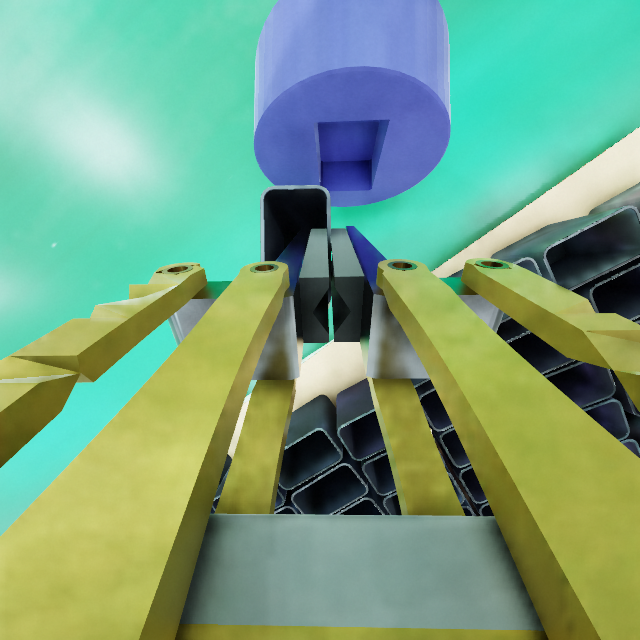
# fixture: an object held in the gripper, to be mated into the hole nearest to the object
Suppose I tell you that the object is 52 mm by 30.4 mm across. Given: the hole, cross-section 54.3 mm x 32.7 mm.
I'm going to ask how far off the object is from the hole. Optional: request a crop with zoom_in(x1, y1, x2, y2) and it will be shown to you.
zoom_in(140, 40, 440, 340)
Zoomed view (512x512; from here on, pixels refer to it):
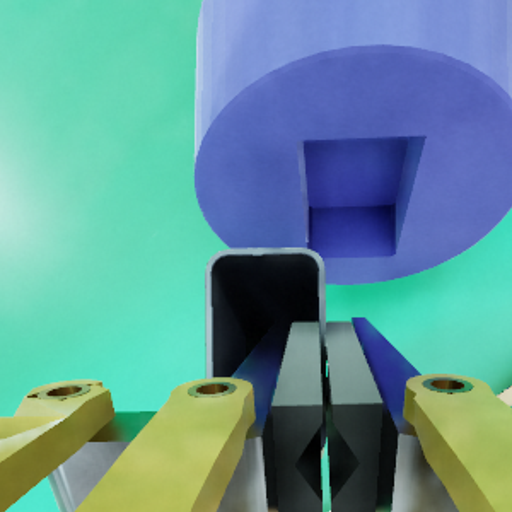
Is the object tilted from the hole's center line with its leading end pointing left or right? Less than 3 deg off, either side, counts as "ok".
ok
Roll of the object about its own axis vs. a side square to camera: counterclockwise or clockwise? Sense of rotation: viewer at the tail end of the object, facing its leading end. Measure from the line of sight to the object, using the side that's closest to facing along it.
Counterclockwise
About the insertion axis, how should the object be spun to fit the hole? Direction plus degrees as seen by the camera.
CCW 2°
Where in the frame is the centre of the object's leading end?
(274, 293)
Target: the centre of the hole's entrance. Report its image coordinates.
(355, 209)
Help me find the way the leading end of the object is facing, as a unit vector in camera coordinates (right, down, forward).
[-0.01, -1.00, 0.02]
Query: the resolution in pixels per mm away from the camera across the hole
2.1
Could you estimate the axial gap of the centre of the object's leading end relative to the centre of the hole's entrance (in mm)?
27.1
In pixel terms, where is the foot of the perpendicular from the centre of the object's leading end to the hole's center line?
(354, 294)
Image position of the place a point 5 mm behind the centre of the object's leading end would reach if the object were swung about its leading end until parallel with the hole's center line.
(274, 308)
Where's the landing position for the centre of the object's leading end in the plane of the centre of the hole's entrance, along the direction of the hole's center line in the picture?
(275, 208)
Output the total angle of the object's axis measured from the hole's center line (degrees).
2
